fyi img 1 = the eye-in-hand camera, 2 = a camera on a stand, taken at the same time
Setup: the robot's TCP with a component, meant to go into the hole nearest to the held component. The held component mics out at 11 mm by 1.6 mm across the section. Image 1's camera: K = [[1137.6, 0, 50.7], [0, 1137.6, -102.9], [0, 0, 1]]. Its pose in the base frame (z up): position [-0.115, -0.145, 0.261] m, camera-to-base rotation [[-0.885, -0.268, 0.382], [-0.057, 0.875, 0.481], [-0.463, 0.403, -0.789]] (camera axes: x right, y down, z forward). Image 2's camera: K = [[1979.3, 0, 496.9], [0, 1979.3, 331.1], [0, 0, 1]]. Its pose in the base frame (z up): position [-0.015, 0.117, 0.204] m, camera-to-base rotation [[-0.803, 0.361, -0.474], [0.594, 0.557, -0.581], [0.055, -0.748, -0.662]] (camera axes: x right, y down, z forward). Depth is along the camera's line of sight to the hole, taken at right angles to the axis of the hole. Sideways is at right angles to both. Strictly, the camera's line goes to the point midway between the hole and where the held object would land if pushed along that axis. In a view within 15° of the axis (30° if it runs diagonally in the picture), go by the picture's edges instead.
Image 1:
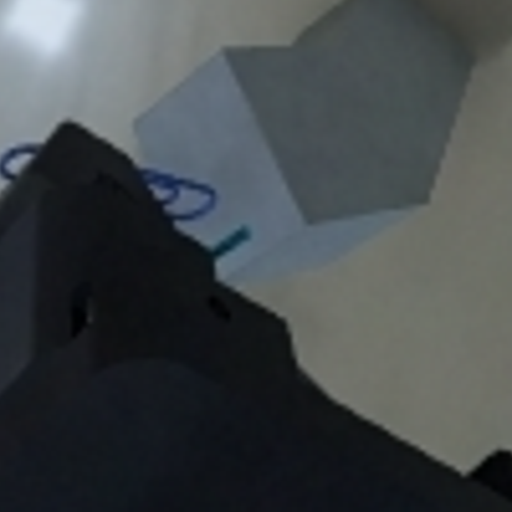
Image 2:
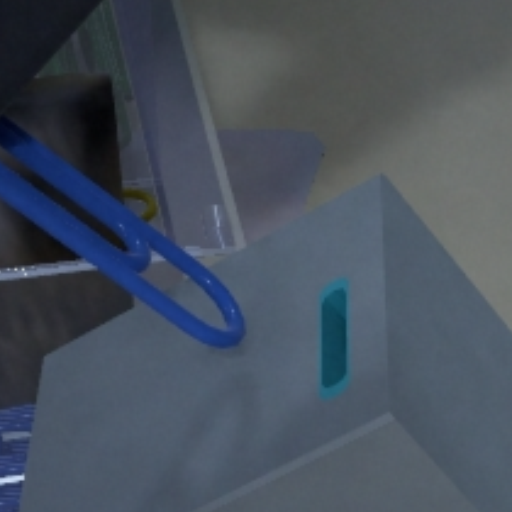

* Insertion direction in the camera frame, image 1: [0.77, 0.07, 0.63]
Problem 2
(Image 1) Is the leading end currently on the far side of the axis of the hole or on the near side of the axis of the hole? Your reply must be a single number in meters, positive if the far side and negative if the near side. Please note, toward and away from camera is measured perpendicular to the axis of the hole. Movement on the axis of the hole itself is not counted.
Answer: 0.0004
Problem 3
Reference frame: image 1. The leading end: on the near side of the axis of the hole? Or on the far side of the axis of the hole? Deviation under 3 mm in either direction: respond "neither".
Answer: neither
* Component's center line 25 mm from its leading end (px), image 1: (114,183)
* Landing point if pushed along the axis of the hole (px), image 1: (220,207)
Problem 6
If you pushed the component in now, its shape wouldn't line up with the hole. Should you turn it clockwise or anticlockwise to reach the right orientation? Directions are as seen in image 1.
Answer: Turn it clockwise.
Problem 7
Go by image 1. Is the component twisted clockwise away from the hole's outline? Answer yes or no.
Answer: No
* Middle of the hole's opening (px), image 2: (334,336)
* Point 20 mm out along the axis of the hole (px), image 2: (182,166)
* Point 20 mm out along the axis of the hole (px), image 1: (155,256)
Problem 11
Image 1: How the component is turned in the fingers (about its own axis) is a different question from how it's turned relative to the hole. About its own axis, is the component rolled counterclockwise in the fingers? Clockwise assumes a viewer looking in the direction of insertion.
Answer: No
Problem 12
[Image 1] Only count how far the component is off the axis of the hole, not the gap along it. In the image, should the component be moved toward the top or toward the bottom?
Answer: Bottom
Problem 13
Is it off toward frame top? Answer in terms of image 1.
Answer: Yes
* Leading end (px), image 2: (243,334)
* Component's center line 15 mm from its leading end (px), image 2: (95,224)
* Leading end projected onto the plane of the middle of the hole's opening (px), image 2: (265,358)
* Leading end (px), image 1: (209,208)
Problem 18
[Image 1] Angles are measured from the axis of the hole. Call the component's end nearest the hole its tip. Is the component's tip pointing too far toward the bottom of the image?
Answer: Yes
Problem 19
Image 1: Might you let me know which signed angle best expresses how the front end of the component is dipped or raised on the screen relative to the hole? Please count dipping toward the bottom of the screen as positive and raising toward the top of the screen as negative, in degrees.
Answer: +15.6°
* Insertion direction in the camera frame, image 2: [0.52, 0.63, 0.58]
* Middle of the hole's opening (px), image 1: (229,243)
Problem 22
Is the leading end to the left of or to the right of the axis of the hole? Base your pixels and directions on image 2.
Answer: Left
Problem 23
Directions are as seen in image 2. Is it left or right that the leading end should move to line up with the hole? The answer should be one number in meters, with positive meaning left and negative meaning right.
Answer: -0.0052
